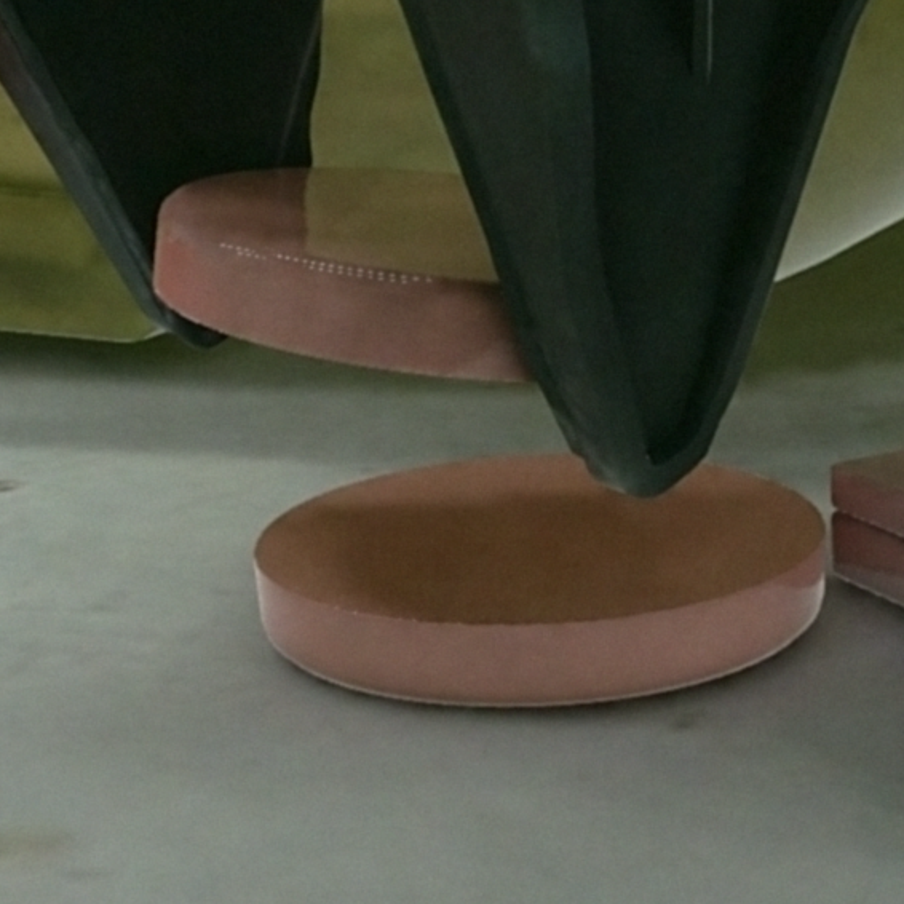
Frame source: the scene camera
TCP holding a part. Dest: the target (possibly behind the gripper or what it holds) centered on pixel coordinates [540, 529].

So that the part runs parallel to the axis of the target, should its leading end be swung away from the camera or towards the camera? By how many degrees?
0 degrees
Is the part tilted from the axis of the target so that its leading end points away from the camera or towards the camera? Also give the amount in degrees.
0 degrees
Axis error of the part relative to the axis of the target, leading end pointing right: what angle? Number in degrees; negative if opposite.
-8
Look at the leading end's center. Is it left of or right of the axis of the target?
Left
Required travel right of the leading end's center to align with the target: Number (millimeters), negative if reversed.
7
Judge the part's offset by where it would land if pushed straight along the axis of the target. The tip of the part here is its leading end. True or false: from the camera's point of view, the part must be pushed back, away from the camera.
True
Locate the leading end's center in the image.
(456, 307)
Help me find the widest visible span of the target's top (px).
575 px
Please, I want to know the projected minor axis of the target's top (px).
170 px
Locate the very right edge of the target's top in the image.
(826, 515)
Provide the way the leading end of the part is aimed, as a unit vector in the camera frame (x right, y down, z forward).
[-0.11, 0.97, 0.21]
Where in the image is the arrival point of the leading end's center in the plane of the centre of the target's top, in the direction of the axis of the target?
(467, 554)
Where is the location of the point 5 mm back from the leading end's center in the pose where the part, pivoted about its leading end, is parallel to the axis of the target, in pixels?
(453, 255)
